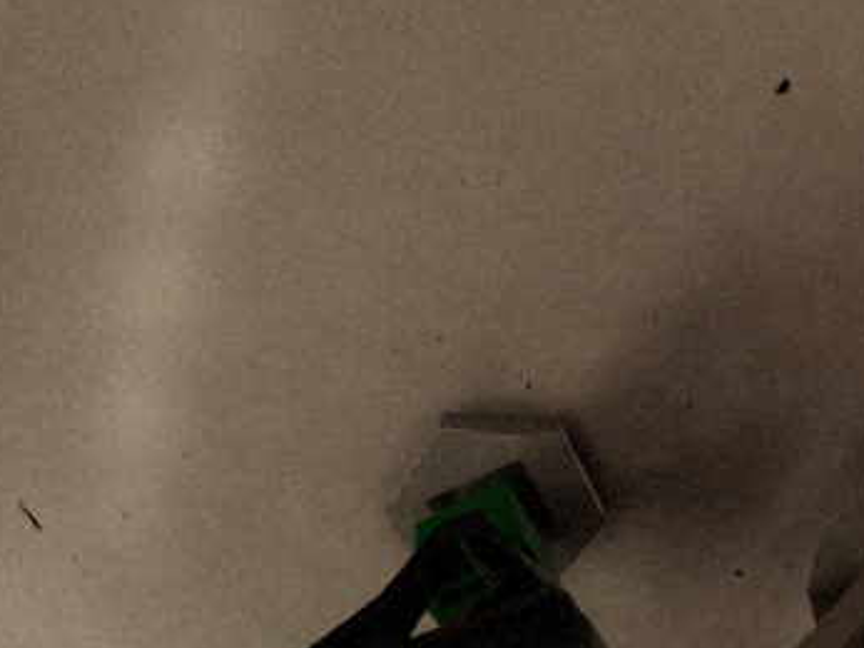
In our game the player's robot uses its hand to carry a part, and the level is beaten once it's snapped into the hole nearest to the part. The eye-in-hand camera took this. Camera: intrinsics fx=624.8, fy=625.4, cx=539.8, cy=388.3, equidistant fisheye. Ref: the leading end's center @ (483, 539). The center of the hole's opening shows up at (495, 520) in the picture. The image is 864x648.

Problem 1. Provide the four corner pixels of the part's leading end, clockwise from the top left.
(414, 524), (505, 477), (549, 552), (463, 595)
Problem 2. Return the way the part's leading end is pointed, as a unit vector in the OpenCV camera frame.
[-0.19, -0.30, 0.93]
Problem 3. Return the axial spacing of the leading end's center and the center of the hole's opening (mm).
7
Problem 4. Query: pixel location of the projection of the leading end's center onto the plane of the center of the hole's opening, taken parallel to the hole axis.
(483, 526)
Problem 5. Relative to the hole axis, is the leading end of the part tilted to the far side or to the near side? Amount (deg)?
3.0° to the far side
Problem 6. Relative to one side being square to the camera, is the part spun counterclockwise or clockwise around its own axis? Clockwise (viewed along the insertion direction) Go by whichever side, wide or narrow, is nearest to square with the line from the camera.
Counterclockwise
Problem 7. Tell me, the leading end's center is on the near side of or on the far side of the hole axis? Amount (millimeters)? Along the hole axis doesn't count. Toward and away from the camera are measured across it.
2 mm to the far side
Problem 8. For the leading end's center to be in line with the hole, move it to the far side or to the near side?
Near side
